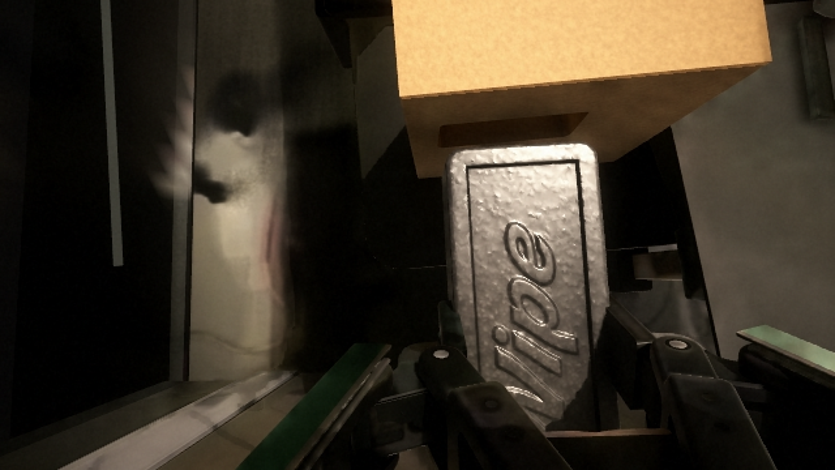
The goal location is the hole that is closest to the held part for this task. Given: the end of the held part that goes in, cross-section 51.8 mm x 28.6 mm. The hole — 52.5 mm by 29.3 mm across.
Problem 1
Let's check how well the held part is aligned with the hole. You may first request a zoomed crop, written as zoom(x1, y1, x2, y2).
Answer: zoom(290, 20, 730, 460)
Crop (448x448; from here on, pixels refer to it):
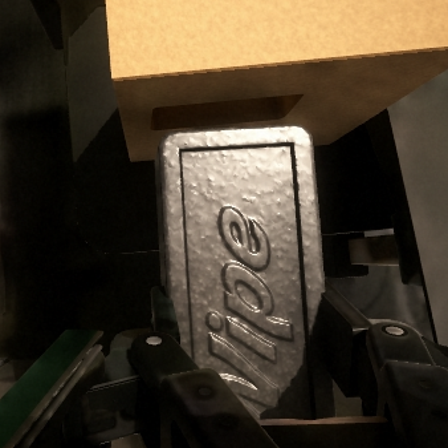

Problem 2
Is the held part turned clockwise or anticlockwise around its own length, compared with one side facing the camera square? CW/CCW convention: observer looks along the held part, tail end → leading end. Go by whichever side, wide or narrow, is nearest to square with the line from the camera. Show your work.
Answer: Across its leading end, its midline runs from (162, 138) to (291, 130)
Square to the camera, that would run from (162, 141) to (293, 127)
So it's rolled about 10° clockwise
So: clockwise

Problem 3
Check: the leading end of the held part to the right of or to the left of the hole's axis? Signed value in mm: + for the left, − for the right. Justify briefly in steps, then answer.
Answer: Leading end at (226, 134), hole at (221, 113)
Gap along the axis ≈ 8.8 mm
Pushed straight in, it lands at (224, 110)
Its miss has a component of 2.7 px to the right
Scale that way ≈ 2.84 px/mm
Offset = 2.7 / 2.84 = 1.0 mm
So: -1.0

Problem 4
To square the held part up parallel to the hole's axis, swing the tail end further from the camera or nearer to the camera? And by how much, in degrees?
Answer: 1° further

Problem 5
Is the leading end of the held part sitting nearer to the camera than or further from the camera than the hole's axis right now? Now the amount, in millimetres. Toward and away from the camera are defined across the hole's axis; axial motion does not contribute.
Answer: 3.9 mm nearer

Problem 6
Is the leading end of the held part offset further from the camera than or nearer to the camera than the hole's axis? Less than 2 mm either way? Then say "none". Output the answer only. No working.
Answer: nearer

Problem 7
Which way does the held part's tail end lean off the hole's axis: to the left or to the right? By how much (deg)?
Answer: 2° left

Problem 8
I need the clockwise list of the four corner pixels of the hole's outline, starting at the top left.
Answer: (150, 107), (307, 93), (282, 119), (150, 131)

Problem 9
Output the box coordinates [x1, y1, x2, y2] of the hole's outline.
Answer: [150, 93, 307, 131]

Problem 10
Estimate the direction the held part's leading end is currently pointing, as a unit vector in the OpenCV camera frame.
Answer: [-0.05, -0.99, 0.10]

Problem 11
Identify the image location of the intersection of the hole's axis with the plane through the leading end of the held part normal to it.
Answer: (223, 137)

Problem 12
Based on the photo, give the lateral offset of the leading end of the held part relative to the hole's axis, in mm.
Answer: 4.1
